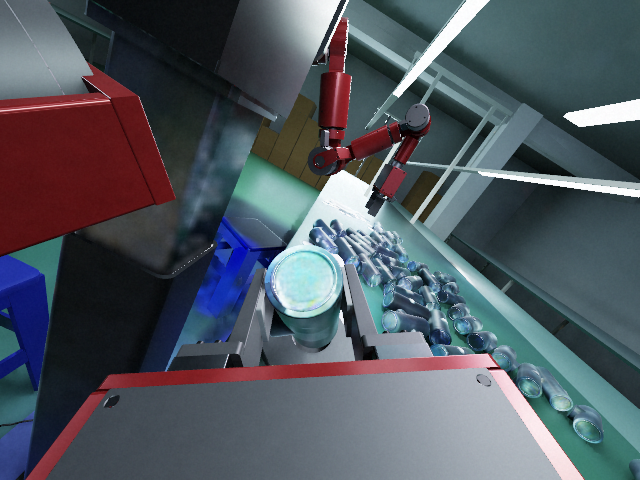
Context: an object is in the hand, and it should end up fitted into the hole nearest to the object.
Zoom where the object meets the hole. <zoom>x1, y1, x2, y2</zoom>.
<zoom>250, 240, 400, 390</zoom>
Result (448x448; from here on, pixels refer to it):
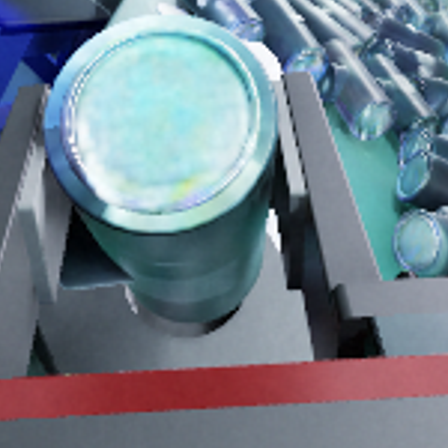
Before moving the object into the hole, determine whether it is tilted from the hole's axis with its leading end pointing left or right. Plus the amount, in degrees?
0 degrees
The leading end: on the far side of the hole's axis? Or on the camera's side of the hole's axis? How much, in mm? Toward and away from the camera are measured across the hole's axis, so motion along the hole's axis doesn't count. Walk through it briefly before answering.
Leading end at (191, 246), hole at (187, 269)
Gap along the axis ≈ 45.0 mm
Pushed straight in, it lands at (200, 281)
Its miss has a component of 16.2 px towards the camera
Scale that way ≈ 2.7 px/mm
Offset = 16.2 / 2.7 = 6.0 mm
Answer: 6.0 mm to the camera's side
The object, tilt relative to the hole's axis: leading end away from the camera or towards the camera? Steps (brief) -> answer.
If it were straight, the object would be seen about 17° from end-on
It's seen about 14° from end-on
Its tail end leans 17 - 14 = 3° towards the camera, so its leading end points away from the camera
Answer: away
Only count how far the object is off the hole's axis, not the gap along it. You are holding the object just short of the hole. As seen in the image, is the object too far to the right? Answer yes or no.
Yes
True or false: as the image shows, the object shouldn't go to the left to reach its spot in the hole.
False
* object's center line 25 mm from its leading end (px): (186, 225)
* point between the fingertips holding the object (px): (169, 130)
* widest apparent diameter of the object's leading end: 148 px
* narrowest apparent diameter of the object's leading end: 142 px
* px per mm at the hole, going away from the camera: 2.7
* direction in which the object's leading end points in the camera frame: [0.04, 0.53, 0.85]
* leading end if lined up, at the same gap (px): (176, 232)
